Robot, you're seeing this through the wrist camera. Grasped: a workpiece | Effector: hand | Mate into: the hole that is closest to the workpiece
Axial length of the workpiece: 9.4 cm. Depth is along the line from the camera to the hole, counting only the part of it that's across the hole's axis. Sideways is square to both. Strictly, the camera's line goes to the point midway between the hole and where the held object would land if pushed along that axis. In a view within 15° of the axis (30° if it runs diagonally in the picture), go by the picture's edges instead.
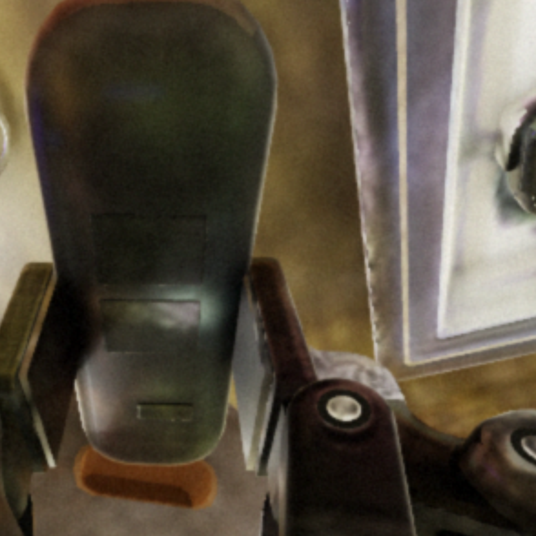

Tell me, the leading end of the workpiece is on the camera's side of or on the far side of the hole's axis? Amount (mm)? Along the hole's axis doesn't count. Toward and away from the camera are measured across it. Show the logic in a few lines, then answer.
Leading end at [153, 454], hole at [147, 475]
Gap along the axis ≈ 8.3 mm
Pushed straight in, it lands at [147, 468]
Its miss has a component of 6.9 px away from the camera
Scale that way ≈ 3.01 px/mm
Offset = 6.9 / 3.01 = 2.3 mm
Answer: 2.3 mm to the far side
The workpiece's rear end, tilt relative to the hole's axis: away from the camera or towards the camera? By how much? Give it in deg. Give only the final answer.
5 degrees away
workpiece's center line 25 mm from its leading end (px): [152, 388]
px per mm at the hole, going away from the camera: 3.0
